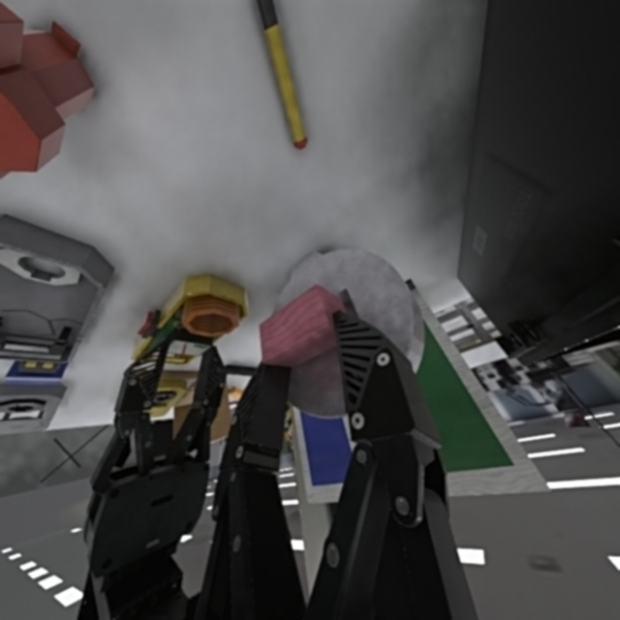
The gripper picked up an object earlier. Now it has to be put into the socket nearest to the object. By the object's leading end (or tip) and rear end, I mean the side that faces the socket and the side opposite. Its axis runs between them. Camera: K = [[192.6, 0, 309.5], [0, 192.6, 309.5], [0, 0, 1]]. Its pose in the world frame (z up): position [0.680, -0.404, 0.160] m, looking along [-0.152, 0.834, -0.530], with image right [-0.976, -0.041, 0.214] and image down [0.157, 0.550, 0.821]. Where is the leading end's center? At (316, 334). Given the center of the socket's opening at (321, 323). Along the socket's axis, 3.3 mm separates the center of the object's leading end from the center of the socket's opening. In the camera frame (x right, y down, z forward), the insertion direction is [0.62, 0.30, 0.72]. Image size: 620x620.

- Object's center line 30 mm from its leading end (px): (291, 326)
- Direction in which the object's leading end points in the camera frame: [0.63, 0.29, 0.72]
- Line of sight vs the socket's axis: 39.1°
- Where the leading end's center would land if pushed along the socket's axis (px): (318, 335)
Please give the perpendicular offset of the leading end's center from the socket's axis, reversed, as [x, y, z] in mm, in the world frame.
[-4.0, -3.6, -8.7]
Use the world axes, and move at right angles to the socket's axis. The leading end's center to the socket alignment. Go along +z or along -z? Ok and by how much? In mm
-z, 8.7 mm
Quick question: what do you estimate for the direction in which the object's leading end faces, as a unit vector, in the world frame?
[-0.68, 0.74, -0.01]
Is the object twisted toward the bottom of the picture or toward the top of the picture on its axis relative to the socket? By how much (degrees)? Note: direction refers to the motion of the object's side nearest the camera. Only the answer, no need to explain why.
Down, 0.2°
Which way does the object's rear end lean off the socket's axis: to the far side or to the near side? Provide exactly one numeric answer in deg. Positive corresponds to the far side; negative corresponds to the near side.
0.1
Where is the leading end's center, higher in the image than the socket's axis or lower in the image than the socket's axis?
Lower
